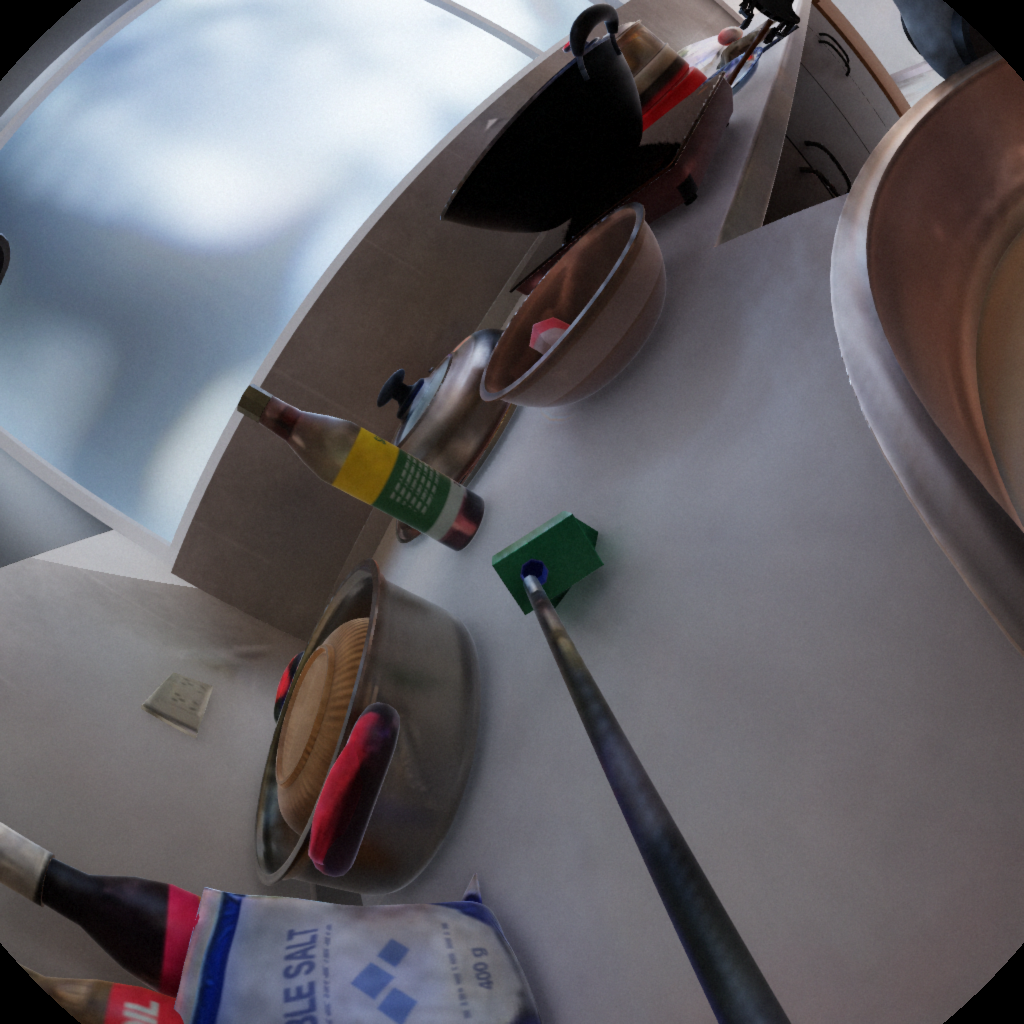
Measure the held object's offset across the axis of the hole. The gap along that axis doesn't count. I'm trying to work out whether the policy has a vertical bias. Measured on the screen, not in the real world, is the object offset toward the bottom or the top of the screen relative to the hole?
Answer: Bottom

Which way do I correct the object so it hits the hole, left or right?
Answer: right

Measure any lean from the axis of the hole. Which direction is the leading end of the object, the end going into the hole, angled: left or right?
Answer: left

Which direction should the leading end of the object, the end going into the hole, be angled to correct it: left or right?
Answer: right
